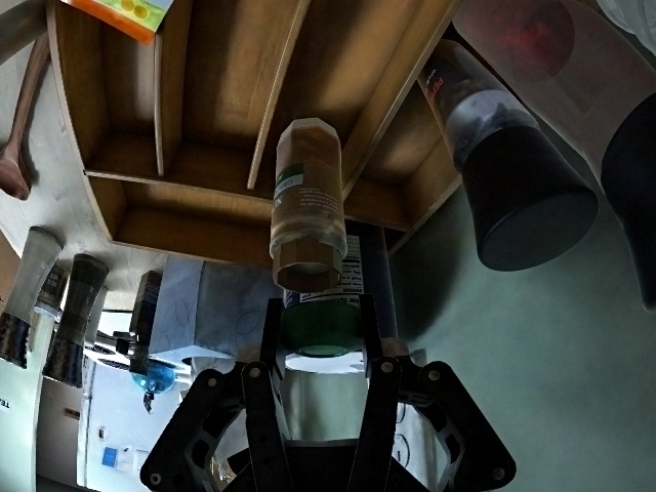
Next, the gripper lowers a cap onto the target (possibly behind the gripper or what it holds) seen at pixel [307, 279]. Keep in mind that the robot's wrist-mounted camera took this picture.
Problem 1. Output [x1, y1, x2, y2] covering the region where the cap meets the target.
[220, 230, 380, 390]
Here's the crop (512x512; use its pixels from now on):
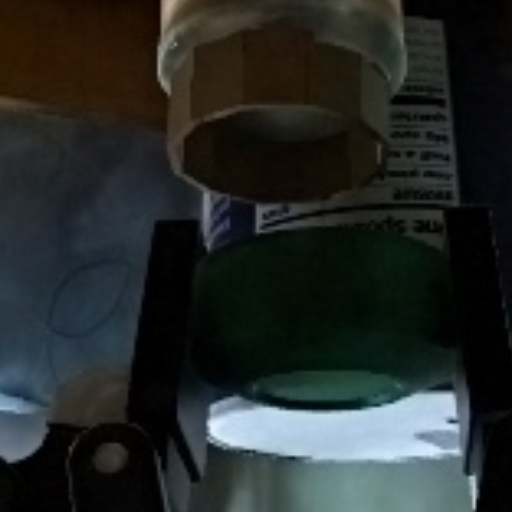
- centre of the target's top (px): [278, 159]
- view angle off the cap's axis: 69 degrees
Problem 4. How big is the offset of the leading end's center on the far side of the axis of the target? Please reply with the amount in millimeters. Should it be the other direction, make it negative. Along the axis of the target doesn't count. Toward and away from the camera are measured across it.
8.3
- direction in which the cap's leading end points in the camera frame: [-0.02, -0.82, 0.57]
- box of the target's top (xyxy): [166, 103, 390, 205]
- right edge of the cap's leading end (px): [454, 276]
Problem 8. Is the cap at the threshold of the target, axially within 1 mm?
no
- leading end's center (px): [324, 278]
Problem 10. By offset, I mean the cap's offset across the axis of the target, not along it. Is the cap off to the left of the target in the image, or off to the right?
It's off to the right.
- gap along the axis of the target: 16.7 mm
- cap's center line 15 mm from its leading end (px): [326, 370]
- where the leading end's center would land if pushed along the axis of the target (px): [323, 182]
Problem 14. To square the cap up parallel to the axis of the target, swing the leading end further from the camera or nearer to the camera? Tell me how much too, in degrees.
nearer, 1 degree
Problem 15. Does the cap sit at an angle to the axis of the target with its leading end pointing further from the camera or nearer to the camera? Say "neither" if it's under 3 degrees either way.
neither
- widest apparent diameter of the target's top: 223 px
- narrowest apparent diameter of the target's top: 101 px
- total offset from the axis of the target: 10.9 mm
